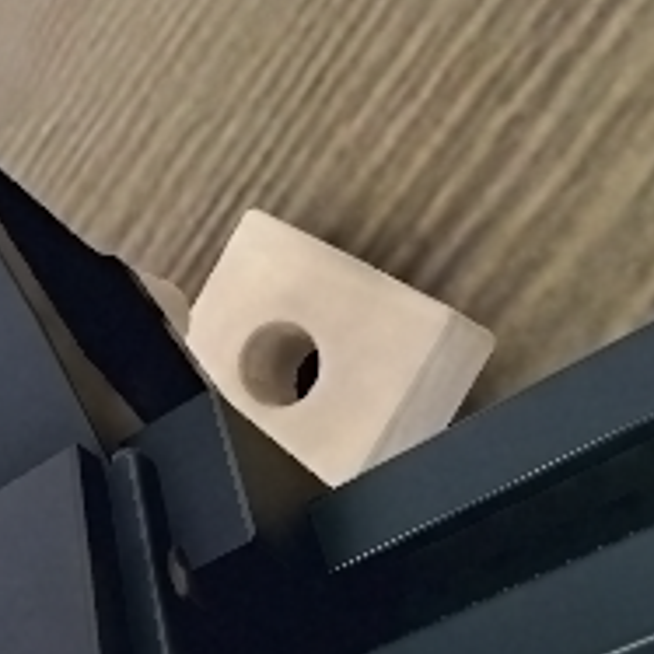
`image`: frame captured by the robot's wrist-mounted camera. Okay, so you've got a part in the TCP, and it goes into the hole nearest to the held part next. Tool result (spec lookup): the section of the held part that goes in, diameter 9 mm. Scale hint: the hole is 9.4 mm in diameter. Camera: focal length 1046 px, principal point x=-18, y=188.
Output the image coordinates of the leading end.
x=153, y=321
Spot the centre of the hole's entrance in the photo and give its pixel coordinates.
x=276, y=363
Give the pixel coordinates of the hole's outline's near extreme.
x=315, y=377
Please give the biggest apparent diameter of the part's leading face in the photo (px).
85
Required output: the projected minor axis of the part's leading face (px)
74
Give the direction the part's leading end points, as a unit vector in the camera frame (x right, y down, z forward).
[0.61, 0.25, 0.75]
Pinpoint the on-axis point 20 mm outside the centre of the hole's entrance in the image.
x=187, y=329
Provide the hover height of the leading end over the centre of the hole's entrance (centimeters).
2.04
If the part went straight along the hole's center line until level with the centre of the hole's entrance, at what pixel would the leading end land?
x=245, y=355
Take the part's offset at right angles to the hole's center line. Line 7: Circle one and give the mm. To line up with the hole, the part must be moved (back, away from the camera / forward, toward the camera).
Forward, toward the camera, 4.1 mm
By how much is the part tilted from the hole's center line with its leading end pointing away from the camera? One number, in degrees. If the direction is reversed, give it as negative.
4.2
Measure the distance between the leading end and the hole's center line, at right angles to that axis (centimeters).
0.41
